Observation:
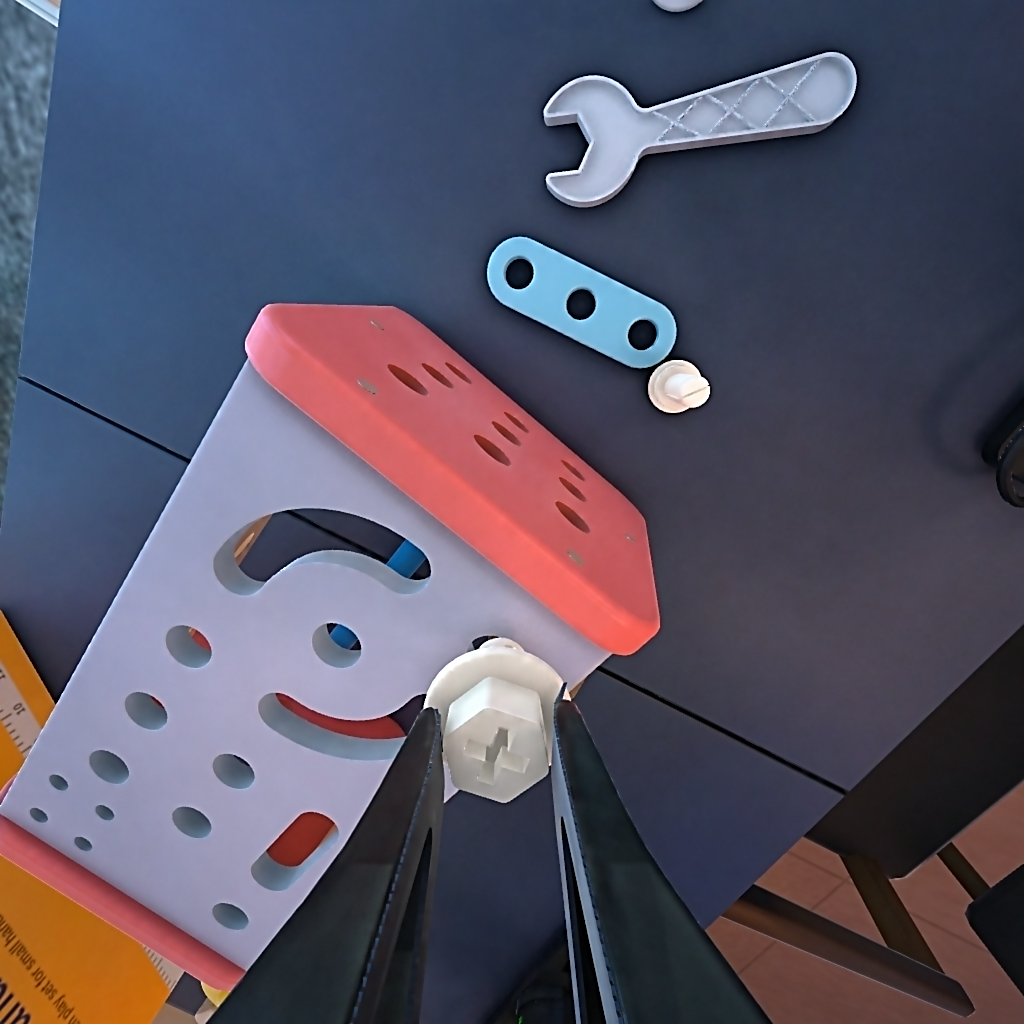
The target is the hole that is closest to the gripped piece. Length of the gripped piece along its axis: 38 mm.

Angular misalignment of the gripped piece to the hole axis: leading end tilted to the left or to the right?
Left
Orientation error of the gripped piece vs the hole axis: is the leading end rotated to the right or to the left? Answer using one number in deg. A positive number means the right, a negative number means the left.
-6.0
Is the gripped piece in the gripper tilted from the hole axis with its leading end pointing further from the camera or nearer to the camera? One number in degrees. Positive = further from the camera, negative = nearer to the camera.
7.0
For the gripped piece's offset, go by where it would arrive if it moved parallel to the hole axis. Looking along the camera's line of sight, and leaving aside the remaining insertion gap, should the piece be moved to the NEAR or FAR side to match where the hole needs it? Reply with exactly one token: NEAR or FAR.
FAR
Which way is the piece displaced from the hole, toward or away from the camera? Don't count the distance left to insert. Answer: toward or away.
toward
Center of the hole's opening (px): [491, 659]
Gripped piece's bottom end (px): [499, 657]
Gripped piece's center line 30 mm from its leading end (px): [495, 729]
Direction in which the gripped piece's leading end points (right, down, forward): [0.00, -0.21, 0.98]
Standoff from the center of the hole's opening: 4.4 mm
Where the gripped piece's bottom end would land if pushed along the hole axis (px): [502, 648]
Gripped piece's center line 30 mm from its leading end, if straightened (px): [477, 740]
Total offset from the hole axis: 5.0 mm
